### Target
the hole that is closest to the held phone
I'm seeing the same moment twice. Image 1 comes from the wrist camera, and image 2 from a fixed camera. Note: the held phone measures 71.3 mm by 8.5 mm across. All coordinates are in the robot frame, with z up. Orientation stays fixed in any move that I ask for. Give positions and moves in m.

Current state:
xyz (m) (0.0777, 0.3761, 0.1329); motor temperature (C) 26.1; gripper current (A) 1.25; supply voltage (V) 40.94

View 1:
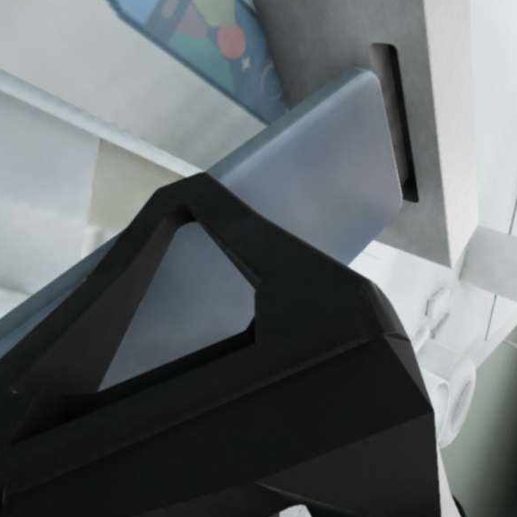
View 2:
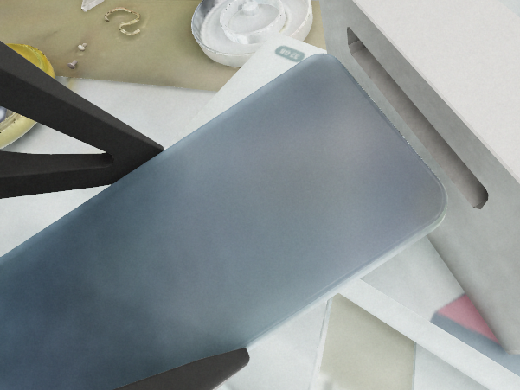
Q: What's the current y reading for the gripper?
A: 0.3761 m
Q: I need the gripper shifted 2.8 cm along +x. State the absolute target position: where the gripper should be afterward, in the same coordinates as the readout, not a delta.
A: (0.1057, 0.3761, 0.1329)
